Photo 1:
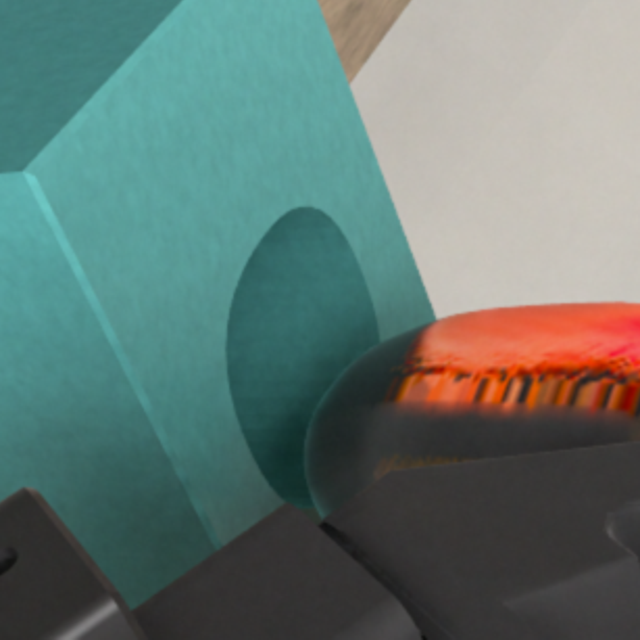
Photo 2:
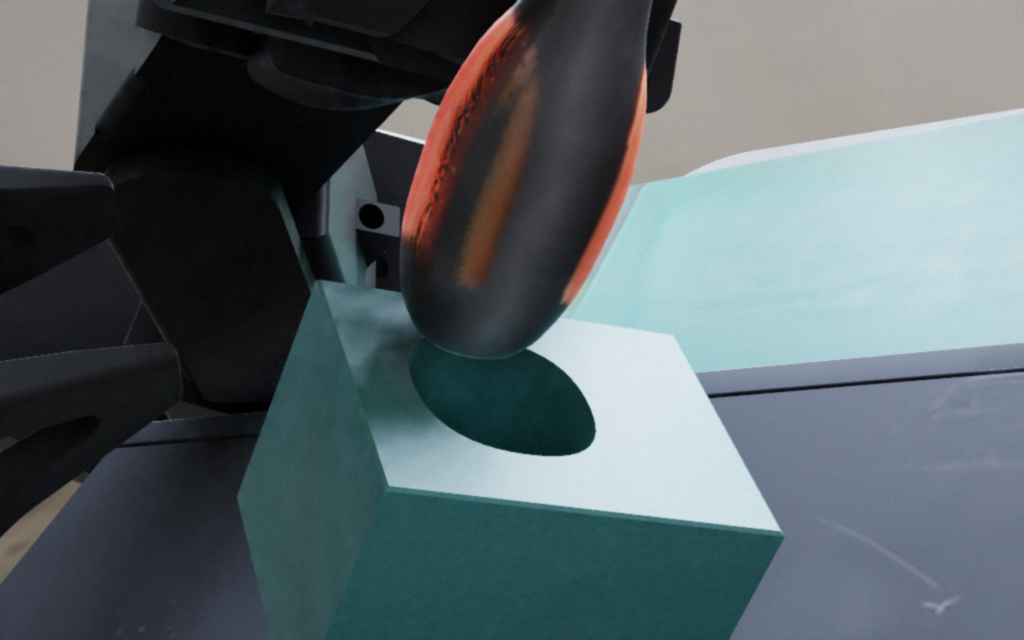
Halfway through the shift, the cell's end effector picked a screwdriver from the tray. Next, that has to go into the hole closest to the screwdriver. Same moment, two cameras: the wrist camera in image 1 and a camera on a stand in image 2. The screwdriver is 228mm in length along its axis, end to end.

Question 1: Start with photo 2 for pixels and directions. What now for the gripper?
Tilt the screwdriver's back end 7° to the near side, pivoting on its leading end. Move the screwdriver 10.3 mm right and 2.9 mm to the near side. Then slide it straight in.
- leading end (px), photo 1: [343, 452]
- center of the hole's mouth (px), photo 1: [310, 356]
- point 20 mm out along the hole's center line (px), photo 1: [470, 352]
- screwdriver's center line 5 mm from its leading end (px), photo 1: [380, 454]
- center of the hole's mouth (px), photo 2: [502, 393]
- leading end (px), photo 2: [457, 338]
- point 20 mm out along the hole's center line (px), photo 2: [545, 294]
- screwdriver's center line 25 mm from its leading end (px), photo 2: [509, 204]
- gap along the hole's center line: 4.6 mm
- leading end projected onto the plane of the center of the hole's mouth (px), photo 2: [448, 360]
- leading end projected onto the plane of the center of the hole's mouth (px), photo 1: [307, 451]
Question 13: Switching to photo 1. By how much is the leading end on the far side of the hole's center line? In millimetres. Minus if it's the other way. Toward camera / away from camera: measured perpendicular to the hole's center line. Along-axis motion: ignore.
-0.5
